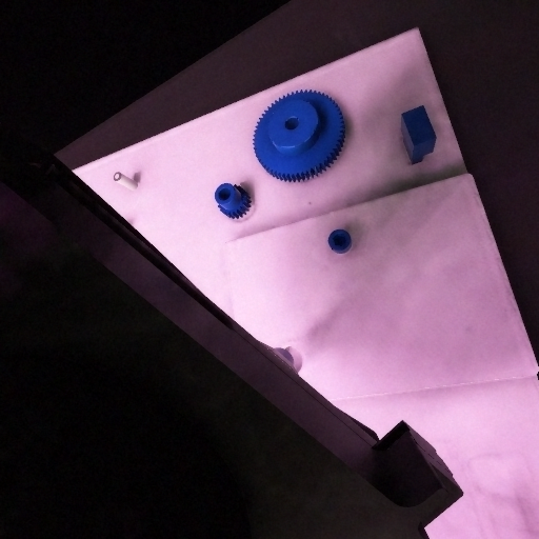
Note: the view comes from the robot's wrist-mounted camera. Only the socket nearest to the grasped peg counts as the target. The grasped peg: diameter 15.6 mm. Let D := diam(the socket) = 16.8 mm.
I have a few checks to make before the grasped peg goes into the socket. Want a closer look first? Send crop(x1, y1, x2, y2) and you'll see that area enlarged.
crop(250, 300, 360, 410)
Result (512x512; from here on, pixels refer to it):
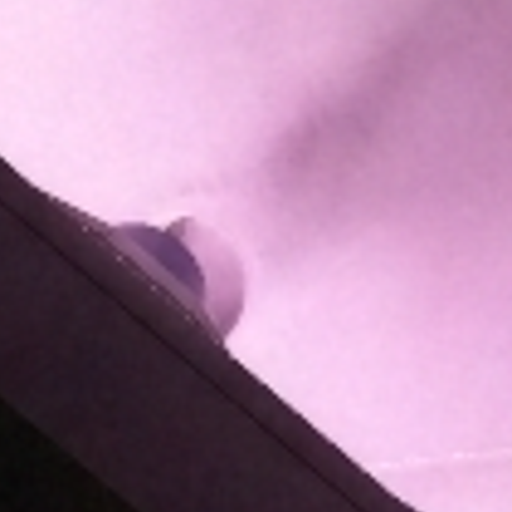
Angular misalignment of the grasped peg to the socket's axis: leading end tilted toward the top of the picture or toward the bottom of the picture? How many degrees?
Unclear from this view: somewhere between 19.0° up and 13.0° down. A closer look or another angle would help.
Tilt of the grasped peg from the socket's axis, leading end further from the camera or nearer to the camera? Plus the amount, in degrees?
Unclear from this view: probably between 2.0° nearer and 30.0° further. A closer look or another angle would help.
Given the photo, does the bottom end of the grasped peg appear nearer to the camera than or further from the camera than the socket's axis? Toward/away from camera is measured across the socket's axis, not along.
nearer
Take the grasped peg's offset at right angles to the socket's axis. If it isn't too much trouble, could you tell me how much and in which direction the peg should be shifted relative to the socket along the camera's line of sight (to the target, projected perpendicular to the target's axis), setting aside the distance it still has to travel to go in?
3.2 mm away from the camera
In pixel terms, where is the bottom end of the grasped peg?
(136, 293)
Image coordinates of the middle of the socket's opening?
(180, 283)
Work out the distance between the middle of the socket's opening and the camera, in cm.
20.3 cm
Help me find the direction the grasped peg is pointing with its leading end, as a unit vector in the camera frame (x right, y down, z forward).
[0.20, 0.00, 0.98]
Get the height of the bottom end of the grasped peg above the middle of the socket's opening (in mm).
27.4 mm
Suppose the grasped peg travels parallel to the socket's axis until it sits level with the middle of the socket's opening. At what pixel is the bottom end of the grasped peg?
(203, 274)
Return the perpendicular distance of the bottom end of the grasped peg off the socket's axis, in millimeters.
3.3 mm
